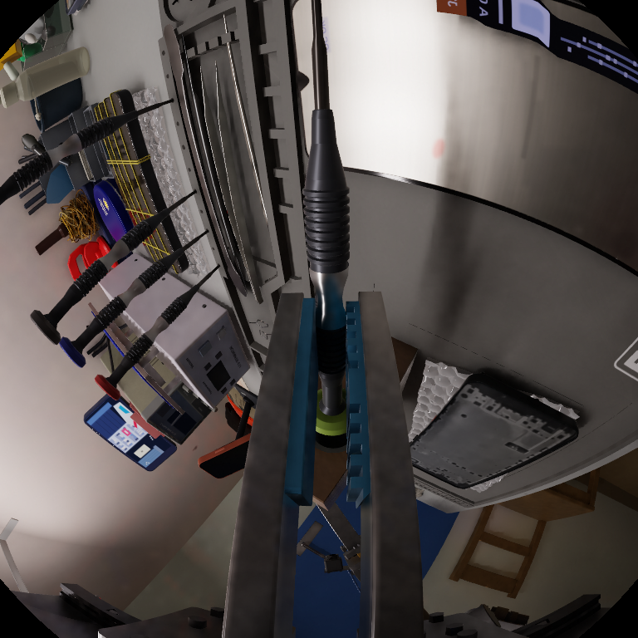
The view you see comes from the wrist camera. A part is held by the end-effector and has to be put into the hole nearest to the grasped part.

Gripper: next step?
Tilt the part's tail end 11° toward the camera, pivoting on its leading end. Move the part 0.0036 m away from the camera. Then slide it straight in.
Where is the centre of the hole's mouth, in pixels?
(333, 426)
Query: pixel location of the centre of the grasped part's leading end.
(332, 413)
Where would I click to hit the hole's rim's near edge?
(334, 448)
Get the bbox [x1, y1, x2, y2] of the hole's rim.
[310, 405, 356, 448]
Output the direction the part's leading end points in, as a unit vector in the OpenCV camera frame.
[0.05, 0.80, 0.60]
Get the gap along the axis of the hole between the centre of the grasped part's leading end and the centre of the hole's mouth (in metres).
0.0230
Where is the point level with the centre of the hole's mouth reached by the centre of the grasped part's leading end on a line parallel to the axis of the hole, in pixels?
(333, 433)
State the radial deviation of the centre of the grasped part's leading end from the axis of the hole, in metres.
0.0036
